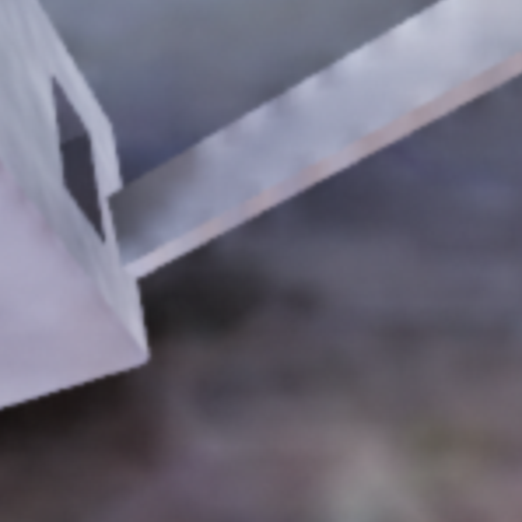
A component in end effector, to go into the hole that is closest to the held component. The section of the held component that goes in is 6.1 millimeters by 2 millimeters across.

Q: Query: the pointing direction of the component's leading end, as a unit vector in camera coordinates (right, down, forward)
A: [-0.80, 0.40, 0.45]
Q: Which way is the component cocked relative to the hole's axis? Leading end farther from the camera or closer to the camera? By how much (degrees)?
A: farther, 10°
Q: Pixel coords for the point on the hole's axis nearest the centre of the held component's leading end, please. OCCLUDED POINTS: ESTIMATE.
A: [109, 145]
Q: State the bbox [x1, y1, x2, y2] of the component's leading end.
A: [106, 196, 138, 278]
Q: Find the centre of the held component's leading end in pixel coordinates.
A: [122, 237]
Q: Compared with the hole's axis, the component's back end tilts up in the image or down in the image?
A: up
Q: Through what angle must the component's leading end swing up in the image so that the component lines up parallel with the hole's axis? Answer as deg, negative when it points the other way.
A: 9
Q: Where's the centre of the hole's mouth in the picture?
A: [78, 157]
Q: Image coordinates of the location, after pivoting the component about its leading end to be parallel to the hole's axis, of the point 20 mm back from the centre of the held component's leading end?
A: [410, 136]
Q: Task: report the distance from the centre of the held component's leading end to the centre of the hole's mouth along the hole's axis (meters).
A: 0.0026 m
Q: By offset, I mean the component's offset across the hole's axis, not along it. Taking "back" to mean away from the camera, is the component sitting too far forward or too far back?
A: too far forward
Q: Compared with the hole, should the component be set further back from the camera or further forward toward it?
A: Further back
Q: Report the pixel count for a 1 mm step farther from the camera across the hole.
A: 3.1
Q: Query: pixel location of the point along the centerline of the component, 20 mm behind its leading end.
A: [390, 91]
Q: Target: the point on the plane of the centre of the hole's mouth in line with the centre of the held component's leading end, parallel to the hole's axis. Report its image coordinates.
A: [87, 249]
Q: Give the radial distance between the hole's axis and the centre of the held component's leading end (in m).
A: 0.0092 m
